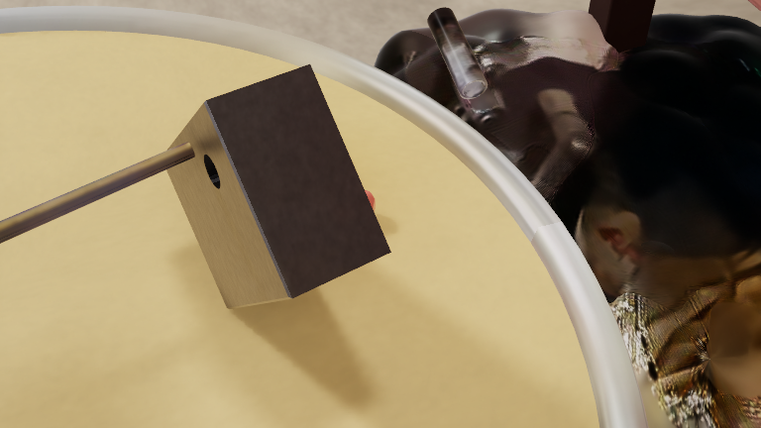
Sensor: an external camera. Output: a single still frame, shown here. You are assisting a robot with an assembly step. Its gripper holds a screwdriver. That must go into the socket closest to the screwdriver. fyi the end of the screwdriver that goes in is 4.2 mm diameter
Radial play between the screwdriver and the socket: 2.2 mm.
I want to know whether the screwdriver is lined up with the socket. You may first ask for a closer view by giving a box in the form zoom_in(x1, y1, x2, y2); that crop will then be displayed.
zoom_in(70, 50, 250, 230)
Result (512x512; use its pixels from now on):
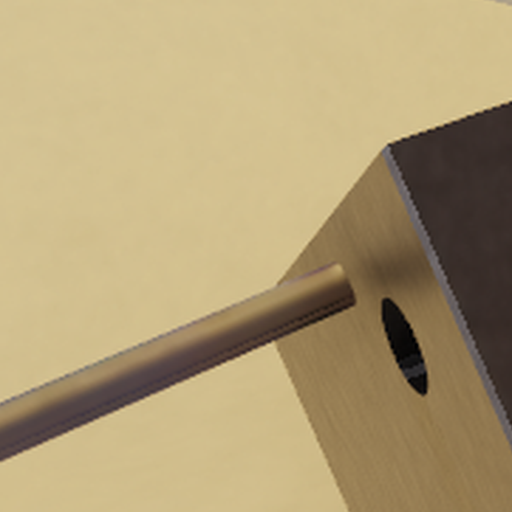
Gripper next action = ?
Swing the screwdriver's back end 3° toward the top of the picture, pivoting on its leading end. Move the screwdriver 6.6 mm toward the bottom of the picture and 4.3 mm nearer to the camera. Then slide it straight in.
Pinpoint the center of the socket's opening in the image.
(404, 346)
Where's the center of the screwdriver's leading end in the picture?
(344, 283)
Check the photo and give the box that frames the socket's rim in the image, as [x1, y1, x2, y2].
[381, 297, 428, 395]
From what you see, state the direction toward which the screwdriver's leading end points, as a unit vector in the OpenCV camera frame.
[0.83, -0.42, 0.37]
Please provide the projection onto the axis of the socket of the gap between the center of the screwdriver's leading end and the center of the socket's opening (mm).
1.5 mm
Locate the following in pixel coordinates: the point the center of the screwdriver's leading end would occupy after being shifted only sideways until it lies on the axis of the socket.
(387, 353)
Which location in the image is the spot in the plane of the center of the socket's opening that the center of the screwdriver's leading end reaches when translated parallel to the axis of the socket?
(361, 277)
